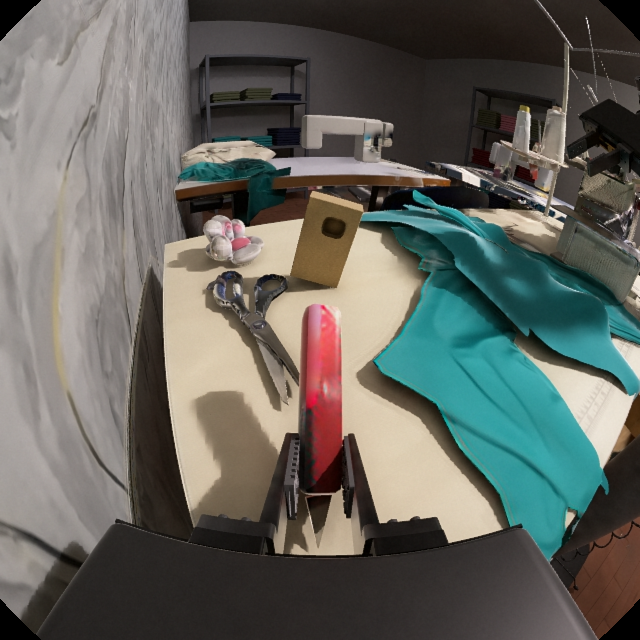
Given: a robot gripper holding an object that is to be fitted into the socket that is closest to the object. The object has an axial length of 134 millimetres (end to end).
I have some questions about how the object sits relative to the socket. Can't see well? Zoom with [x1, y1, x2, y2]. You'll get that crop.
[150, 170, 440, 460]
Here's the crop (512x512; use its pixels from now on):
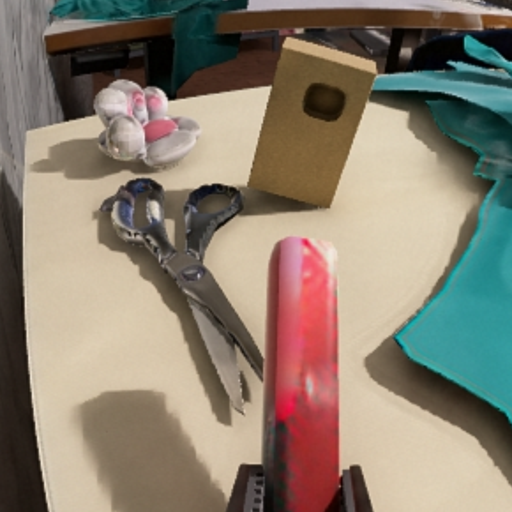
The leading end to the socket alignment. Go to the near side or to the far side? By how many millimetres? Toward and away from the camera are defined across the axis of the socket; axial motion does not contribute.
near side, 3 mm
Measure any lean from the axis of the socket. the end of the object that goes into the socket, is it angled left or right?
left
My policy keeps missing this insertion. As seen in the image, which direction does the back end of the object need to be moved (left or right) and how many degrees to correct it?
Left, 7 degrees
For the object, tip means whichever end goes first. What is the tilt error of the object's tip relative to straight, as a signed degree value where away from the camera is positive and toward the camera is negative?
-27°
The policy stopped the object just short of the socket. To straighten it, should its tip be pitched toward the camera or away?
Its tip should be pitched away from the camera.
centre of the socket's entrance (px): [323, 102]
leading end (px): [303, 245]
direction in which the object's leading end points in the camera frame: [0.01, -0.90, 0.43]
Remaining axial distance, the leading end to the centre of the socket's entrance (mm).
Unclear at this size: probably 108 to 138 mm. A closer look would settle it.
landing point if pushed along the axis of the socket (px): [322, 107]
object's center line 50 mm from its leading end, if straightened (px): [287, 355]
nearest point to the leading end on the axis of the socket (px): [304, 237]
